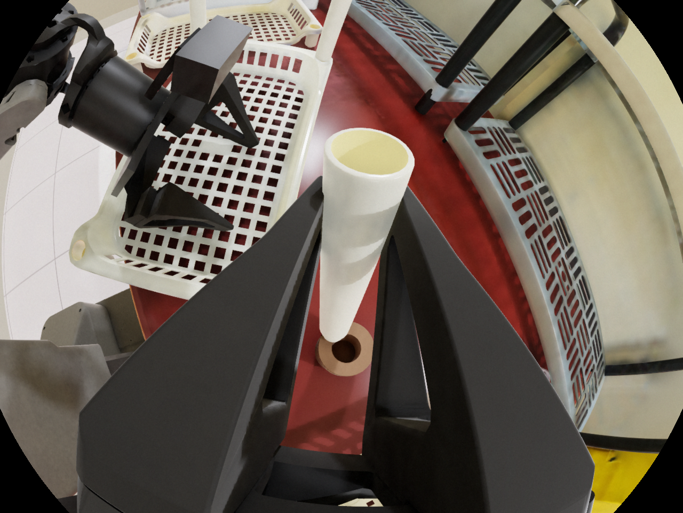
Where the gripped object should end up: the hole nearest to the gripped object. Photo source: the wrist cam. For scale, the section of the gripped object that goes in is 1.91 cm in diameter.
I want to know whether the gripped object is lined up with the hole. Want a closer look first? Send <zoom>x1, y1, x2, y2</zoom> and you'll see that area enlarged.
<zoom>270, 270, 380, 380</zoom>
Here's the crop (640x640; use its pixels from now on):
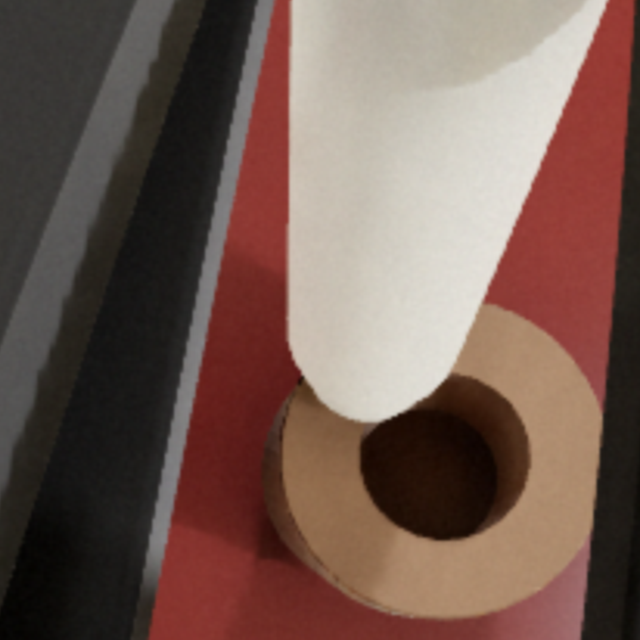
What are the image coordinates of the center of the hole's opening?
(445, 456)
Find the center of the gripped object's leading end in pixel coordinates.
(367, 361)
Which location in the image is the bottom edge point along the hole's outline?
(445, 541)
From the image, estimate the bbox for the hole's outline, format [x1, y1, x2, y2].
[359, 373, 530, 540]
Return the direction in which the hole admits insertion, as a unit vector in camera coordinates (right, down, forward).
[-0.07, 0.44, 0.90]
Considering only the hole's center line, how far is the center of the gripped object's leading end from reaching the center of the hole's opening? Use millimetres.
Unclear when looking along the axis: probably 0 to 10 mm. A look from the side would help.
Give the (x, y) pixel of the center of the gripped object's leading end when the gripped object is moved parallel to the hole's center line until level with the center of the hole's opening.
(367, 364)
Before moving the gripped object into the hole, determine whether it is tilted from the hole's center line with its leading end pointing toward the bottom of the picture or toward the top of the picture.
down
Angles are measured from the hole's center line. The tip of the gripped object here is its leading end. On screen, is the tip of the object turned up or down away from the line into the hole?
down
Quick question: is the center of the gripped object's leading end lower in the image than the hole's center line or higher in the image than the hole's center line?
higher
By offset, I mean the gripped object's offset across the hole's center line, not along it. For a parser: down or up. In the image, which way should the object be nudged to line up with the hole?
down
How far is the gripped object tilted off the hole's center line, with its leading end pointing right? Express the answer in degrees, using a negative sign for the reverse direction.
-1
